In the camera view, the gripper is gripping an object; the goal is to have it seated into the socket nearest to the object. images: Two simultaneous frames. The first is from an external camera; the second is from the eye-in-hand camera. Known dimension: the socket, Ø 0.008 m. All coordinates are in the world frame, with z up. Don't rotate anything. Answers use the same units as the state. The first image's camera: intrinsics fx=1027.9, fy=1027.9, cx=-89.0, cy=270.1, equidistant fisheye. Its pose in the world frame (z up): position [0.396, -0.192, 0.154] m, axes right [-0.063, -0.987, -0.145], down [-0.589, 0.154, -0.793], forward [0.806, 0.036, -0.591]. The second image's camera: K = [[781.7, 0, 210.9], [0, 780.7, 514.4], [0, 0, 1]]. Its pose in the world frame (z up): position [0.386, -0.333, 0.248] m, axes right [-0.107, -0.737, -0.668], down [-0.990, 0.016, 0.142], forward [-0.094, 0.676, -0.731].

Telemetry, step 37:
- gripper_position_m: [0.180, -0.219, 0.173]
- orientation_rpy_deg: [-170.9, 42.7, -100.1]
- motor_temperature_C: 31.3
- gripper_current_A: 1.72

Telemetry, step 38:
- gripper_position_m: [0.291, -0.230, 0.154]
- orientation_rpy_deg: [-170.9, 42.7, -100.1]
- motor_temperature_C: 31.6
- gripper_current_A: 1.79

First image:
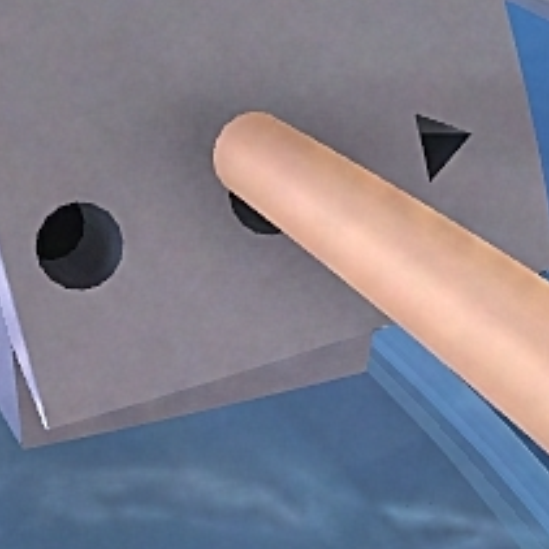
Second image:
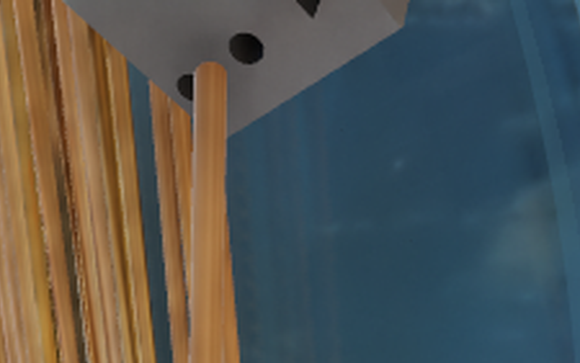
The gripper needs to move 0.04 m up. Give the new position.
[0.291, -0.230, 0.194]

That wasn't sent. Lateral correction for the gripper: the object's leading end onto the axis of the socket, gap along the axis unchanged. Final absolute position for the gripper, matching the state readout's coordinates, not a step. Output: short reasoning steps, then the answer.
Now at [0.291, -0.230, 0.154]
Move by [-0.002, -0.004, -0.004]
x: 0.291 - 0.002 = 0.289
y: -0.230 - 0.004 = -0.234
z: 0.154 - 0.004 = 0.150
Final answer: [0.289, -0.234, 0.150]

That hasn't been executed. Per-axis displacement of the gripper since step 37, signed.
[0.111, -0.011, -0.019]
